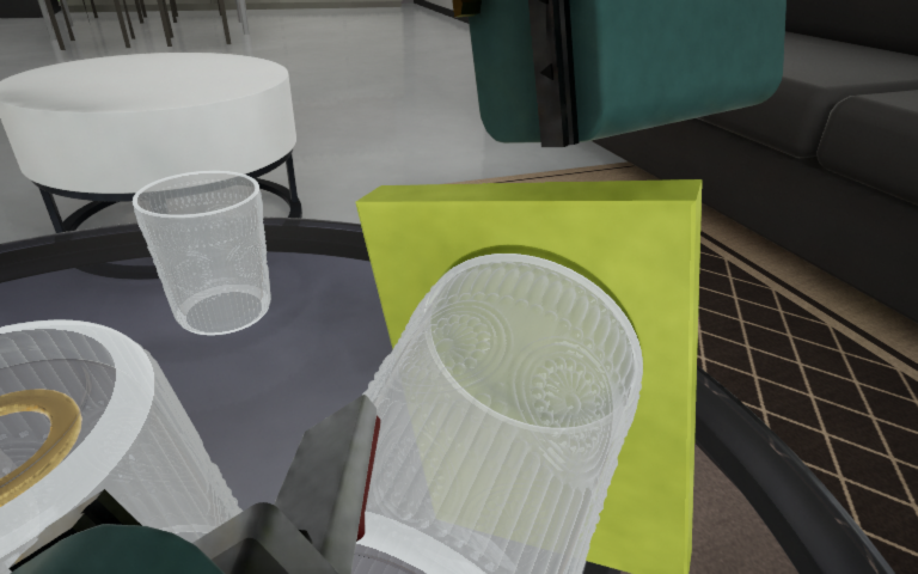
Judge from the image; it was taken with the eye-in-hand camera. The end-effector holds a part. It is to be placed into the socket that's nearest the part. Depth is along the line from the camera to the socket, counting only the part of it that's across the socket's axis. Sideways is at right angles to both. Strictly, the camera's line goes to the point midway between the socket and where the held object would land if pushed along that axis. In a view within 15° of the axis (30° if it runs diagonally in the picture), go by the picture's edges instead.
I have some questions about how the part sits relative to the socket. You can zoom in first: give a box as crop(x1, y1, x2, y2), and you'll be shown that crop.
crop(240, 30, 780, 570)
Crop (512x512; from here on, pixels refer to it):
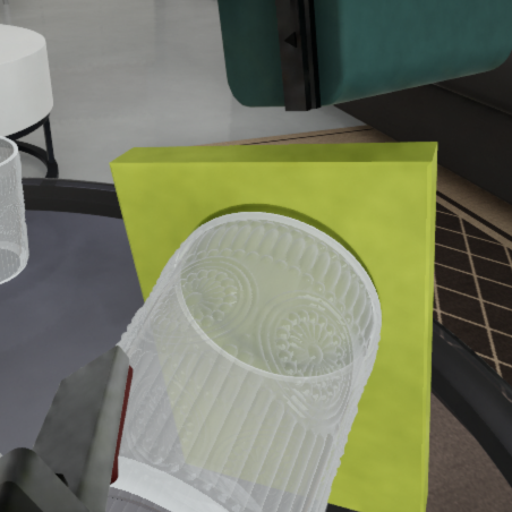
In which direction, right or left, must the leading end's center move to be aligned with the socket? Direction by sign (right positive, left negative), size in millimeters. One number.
-0.6
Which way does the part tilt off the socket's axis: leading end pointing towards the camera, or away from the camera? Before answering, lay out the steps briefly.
If it were straight, the part would be seen about 40° from end-on
It's seen about 43° from end-on
Its tail end leans 43 - 40 = 3° away from the camera, so its leading end points towards the camera
So: Towards
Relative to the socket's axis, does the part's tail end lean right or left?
Right
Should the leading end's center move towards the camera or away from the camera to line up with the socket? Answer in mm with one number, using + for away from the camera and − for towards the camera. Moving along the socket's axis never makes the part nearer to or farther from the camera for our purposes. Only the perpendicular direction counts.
4.7
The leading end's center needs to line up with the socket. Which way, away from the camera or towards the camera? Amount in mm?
Away, 4.7 mm
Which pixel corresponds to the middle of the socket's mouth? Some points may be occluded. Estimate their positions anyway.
x=271, y=299
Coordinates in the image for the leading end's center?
x=271, y=302
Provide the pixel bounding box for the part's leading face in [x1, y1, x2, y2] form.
[175, 210, 381, 380]
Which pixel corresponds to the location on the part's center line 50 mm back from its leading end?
x=222, y=406
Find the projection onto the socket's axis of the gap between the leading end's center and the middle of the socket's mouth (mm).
7.0 mm
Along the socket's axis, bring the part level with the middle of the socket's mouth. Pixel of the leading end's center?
x=277, y=292
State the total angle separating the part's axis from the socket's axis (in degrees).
5°
